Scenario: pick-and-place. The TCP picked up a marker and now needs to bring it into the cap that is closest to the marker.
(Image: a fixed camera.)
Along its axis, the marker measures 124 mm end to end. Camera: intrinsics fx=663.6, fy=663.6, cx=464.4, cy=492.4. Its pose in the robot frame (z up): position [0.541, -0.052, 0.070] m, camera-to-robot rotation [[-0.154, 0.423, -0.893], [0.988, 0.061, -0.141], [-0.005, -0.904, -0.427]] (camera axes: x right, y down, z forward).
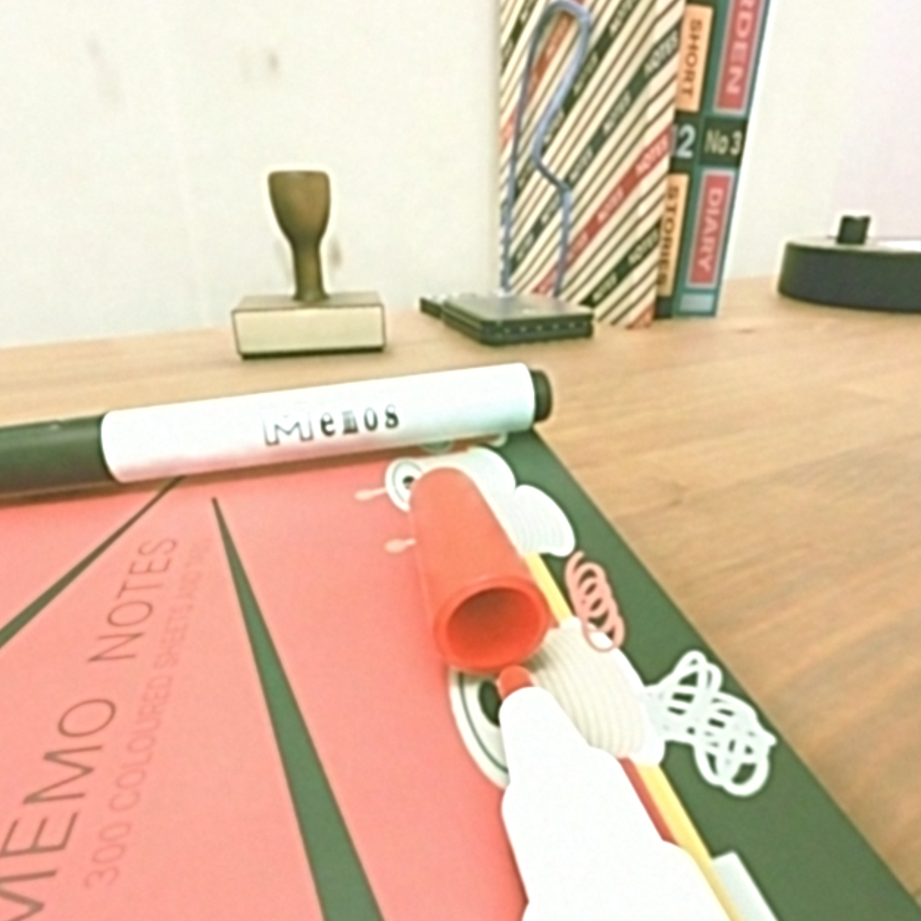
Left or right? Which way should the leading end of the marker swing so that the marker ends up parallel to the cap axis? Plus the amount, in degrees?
Right, 1 deg
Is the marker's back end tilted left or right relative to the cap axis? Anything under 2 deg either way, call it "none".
none
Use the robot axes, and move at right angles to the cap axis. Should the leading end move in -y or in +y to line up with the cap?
-y
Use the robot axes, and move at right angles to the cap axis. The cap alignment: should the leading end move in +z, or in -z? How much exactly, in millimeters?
+z, 3.6 mm
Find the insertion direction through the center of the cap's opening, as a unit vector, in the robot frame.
[-0.94, -0.35, 0.04]
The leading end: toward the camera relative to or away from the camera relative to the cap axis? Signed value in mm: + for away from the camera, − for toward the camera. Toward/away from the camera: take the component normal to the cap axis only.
3.8
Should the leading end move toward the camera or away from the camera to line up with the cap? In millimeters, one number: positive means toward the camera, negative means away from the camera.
3.8
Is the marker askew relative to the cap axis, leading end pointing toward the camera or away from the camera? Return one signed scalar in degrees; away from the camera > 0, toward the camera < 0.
3
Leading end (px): [512, 676]
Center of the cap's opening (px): [493, 627]
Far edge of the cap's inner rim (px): [506, 661]
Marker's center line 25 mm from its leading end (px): [591, 863]
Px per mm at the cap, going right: 8.1
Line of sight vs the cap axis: 41 deg
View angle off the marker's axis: 42 deg
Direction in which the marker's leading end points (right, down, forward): [-0.21, -0.39, 0.90]
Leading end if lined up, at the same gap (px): [504, 654]
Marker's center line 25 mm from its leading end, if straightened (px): [588, 875]
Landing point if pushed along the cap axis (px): [501, 648]
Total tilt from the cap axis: 4 deg
